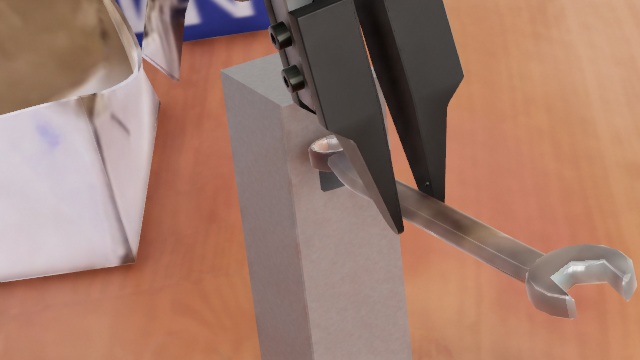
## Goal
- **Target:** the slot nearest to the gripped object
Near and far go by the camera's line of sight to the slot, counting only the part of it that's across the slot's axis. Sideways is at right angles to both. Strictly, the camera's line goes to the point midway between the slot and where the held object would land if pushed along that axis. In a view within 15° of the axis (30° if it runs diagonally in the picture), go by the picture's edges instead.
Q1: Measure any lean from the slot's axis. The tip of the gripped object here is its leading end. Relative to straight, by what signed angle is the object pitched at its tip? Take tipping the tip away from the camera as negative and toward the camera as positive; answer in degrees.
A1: -10°

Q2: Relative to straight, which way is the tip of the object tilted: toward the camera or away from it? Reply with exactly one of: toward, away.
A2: away

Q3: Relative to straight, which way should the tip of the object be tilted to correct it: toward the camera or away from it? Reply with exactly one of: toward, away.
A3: toward

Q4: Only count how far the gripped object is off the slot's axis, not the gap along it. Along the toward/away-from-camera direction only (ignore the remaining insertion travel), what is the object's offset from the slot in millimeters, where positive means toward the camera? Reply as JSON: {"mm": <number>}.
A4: {"mm": 11}

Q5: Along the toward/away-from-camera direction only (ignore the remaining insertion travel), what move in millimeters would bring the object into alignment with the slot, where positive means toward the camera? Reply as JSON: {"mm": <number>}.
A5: {"mm": -11}

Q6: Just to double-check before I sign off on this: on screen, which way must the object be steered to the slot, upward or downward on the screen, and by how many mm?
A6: Downward, 3 mm

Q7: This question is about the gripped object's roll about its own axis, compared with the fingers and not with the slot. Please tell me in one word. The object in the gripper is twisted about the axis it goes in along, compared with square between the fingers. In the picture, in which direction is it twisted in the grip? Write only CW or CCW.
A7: CW

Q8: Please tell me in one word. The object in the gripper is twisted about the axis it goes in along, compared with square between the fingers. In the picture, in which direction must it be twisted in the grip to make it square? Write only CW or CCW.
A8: CCW
